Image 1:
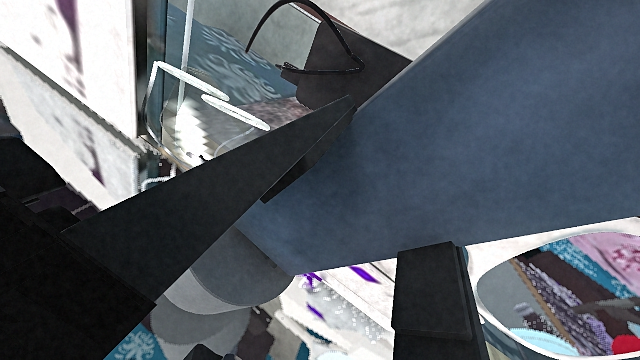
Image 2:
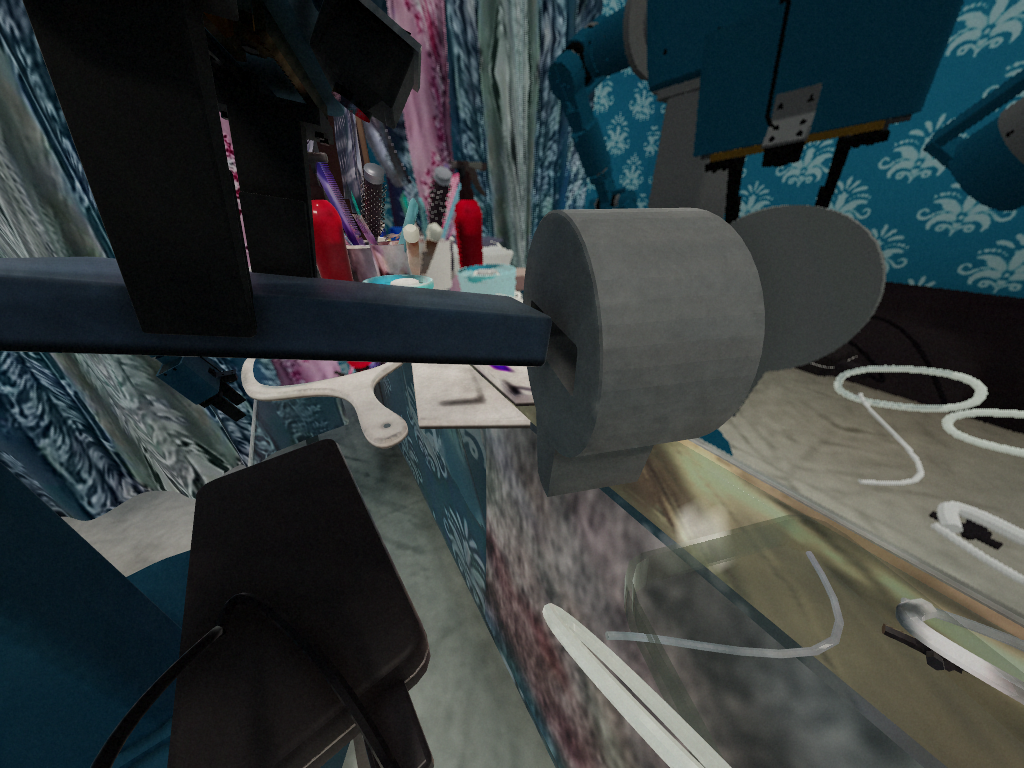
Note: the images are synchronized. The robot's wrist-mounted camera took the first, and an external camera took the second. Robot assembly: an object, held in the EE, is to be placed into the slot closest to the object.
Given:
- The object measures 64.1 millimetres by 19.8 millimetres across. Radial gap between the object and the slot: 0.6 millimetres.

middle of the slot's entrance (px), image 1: (257, 229)
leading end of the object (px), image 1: (267, 240)
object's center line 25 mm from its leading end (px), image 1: (284, 232)
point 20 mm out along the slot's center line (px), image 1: (272, 221)
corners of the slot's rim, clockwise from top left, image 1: (221, 204), (241, 192), (287, 251), (274, 270)
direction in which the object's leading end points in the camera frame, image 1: [-0.65, 0.42, 0.64]
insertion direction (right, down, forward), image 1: [-0.74, 0.45, 0.50]
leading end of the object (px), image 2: (527, 326)
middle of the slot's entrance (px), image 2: (548, 340)
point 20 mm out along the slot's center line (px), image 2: (505, 344)
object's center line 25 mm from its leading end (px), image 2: (474, 322)
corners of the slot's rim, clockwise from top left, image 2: (531, 299), (577, 347), (572, 398), (530, 337)
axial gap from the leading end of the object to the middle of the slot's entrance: 7.5 mm
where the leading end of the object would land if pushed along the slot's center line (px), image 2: (542, 325)
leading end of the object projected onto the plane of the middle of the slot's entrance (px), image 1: (262, 242)
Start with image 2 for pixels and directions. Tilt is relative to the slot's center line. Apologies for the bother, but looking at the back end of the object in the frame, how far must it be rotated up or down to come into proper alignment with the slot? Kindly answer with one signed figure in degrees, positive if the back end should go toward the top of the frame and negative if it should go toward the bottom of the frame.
-8°
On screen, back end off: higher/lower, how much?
Higher, 8°
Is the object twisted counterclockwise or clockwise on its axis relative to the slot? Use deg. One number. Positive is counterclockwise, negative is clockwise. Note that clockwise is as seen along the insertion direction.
7
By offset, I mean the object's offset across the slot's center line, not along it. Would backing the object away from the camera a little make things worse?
Yes
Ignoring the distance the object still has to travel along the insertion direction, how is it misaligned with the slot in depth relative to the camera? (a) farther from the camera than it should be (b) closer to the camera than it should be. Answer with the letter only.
a
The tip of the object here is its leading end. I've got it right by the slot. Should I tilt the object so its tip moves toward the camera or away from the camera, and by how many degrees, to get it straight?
Tip toward the camera, 6°
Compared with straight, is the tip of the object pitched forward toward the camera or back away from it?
The tip is pitched back away from the camera.
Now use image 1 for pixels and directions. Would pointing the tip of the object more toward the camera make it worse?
No
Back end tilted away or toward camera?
toward
